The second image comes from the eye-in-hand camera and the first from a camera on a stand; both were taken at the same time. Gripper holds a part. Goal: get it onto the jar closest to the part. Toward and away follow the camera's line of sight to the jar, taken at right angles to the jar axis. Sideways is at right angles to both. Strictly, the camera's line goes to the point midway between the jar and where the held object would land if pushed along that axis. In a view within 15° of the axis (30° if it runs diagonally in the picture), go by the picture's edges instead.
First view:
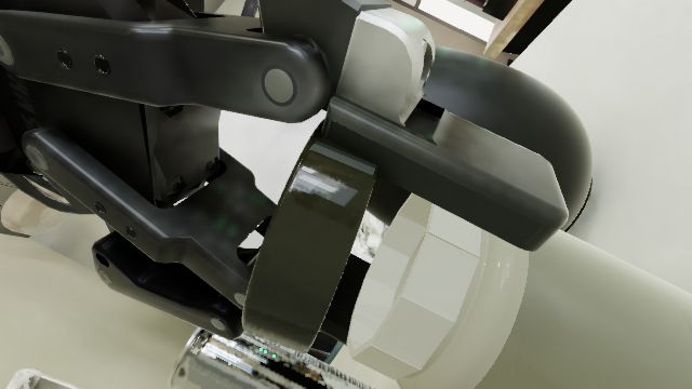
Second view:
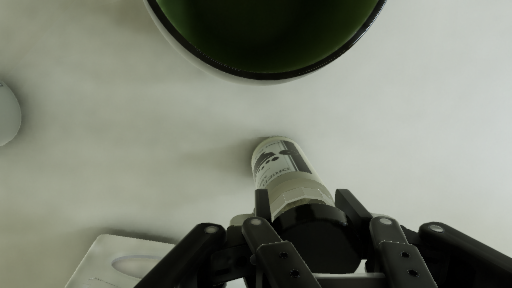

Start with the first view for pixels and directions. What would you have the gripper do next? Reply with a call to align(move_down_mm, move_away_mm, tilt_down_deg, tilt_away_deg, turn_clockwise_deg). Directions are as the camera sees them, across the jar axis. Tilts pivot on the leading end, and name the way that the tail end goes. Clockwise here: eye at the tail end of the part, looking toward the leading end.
align(0.2, 0.4, -6, 0, 0)

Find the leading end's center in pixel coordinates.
(345, 239)

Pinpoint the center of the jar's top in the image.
(388, 261)

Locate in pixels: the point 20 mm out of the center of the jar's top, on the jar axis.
(301, 218)

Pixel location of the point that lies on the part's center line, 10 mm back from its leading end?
(300, 222)

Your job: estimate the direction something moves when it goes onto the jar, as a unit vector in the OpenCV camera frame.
[0.90, 0.44, -0.01]

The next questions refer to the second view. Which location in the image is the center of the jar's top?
(304, 227)

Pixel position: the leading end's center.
(310, 239)

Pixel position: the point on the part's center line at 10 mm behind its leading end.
(314, 255)

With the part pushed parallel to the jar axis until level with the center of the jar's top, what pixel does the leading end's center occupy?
(305, 227)

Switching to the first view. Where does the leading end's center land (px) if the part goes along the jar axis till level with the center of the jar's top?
(388, 260)

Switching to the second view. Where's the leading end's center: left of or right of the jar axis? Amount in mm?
0 mm

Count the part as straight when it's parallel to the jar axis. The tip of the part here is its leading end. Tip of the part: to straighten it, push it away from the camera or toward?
Away

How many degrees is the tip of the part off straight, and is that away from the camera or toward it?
2°, toward the camera

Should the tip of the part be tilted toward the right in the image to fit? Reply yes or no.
no

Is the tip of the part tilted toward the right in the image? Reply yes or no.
yes
